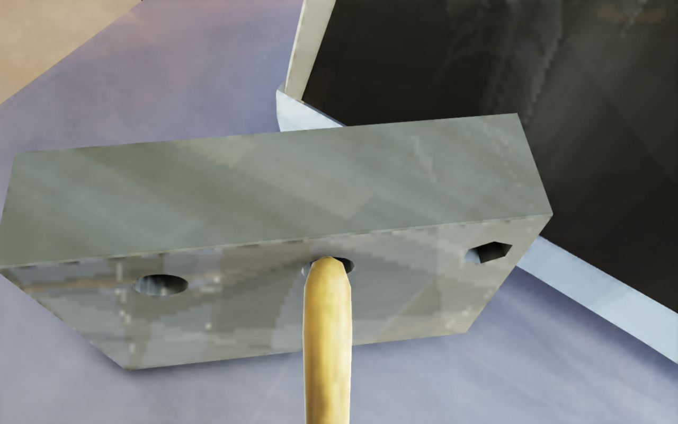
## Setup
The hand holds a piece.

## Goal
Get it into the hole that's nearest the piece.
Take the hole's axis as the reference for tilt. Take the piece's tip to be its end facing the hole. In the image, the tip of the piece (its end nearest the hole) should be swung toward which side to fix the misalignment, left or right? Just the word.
left
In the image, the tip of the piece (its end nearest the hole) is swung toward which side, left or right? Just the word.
right
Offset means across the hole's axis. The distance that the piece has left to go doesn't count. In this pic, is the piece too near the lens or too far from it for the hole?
Too near
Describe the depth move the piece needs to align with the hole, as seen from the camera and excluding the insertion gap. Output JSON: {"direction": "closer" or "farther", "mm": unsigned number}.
{"direction": "farther", "mm": 10}
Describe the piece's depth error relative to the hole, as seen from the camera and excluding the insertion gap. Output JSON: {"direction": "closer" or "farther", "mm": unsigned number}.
{"direction": "closer", "mm": 10}
